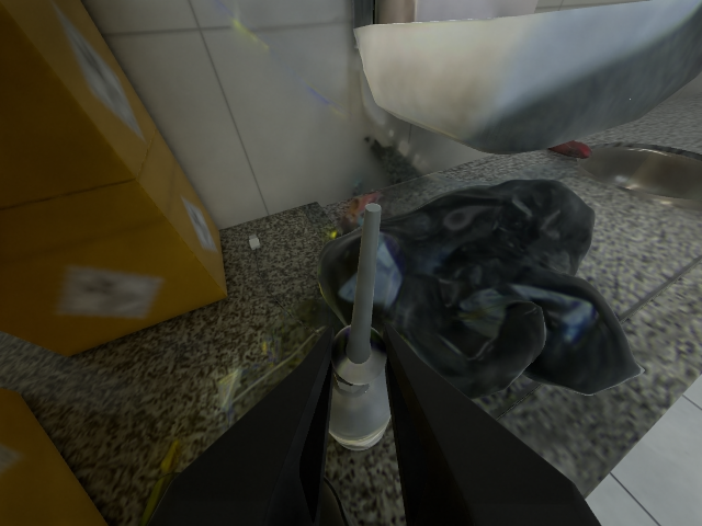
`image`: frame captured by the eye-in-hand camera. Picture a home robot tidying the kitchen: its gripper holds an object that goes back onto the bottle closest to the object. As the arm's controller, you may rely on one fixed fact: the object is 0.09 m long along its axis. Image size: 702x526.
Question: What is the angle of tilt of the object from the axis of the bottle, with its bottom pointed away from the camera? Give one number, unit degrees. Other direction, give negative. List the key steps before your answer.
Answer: If it were straight, the object would be seen about 20° from end-on
It's seen about 7° from end-on
Its rear end leans 20 - 7 = 13° closer to the camera, so its bottom points farther from the camera
Final answer: 13
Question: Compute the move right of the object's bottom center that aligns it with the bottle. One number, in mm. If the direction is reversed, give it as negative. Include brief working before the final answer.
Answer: Bottom at (359, 357), bottle at (350, 366)
Gap along the axis ≈ 11.5 mm
Pushed straight on, it lands at (359, 365)
Its miss has a component of 9.2 px right
Scale that way ≈ 1.82 px/mm
Offset = 9.2 / 1.82 = 5.1 mm
Final answer: -5.1
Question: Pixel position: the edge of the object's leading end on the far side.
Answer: (356, 332)
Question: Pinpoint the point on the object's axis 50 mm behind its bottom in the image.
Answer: (357, 338)
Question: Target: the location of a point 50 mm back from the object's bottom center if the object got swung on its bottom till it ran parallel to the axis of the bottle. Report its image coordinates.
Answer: (356, 303)
